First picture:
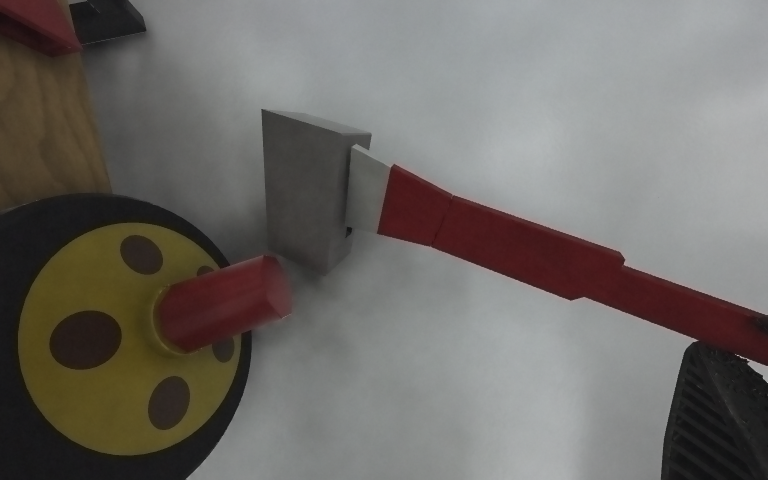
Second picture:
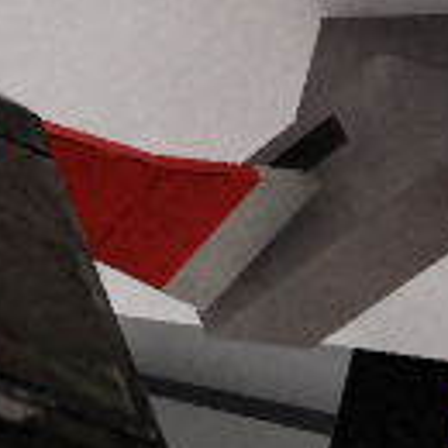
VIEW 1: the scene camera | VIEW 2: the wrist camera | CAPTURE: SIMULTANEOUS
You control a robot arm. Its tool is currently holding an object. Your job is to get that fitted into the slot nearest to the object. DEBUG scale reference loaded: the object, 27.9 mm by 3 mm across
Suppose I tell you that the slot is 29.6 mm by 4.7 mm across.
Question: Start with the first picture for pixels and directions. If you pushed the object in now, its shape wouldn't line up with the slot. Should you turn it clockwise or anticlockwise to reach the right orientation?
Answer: Turn it clockwise.

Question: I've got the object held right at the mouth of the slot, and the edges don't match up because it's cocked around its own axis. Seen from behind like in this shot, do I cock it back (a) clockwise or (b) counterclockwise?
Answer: a

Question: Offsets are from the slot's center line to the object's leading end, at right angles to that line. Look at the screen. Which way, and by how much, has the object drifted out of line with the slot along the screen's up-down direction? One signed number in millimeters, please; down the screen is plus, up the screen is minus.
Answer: -3 mm

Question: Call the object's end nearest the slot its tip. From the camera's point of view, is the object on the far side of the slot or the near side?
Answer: The near side

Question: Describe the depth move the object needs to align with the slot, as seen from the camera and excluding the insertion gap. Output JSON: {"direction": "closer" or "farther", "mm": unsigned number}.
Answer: {"direction": "farther", "mm": 9}

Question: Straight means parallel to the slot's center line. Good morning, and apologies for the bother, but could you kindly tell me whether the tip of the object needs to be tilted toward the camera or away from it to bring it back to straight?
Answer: Away

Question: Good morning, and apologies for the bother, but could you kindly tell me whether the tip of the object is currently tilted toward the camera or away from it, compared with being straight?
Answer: Toward
